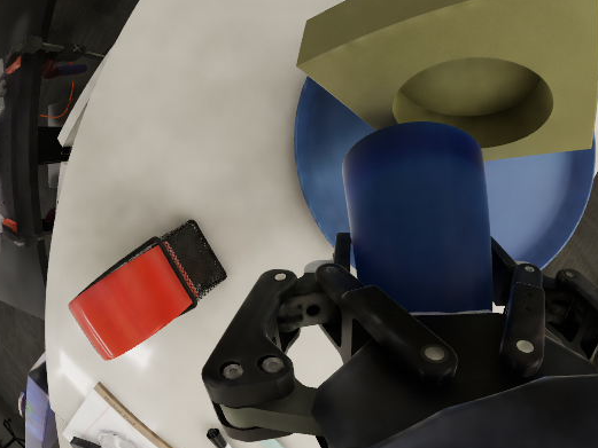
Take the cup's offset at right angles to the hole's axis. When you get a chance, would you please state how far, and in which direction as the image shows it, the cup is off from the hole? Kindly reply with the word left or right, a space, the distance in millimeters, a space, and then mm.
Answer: left 31.7 mm

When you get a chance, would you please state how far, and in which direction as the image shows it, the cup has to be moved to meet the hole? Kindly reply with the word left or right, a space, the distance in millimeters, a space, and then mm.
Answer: right 31.7 mm

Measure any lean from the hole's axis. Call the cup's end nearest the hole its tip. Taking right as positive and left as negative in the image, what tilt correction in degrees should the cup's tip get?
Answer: 8°

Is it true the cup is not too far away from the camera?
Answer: No

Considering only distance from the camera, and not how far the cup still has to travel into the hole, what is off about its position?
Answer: It is too far from the camera

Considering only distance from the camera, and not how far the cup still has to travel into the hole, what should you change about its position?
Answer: Move it closer to the camera

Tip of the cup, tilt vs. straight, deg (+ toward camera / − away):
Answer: -10°

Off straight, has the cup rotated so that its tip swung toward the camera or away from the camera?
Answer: Away from the camera

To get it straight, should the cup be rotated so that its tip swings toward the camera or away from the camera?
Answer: Toward the camera
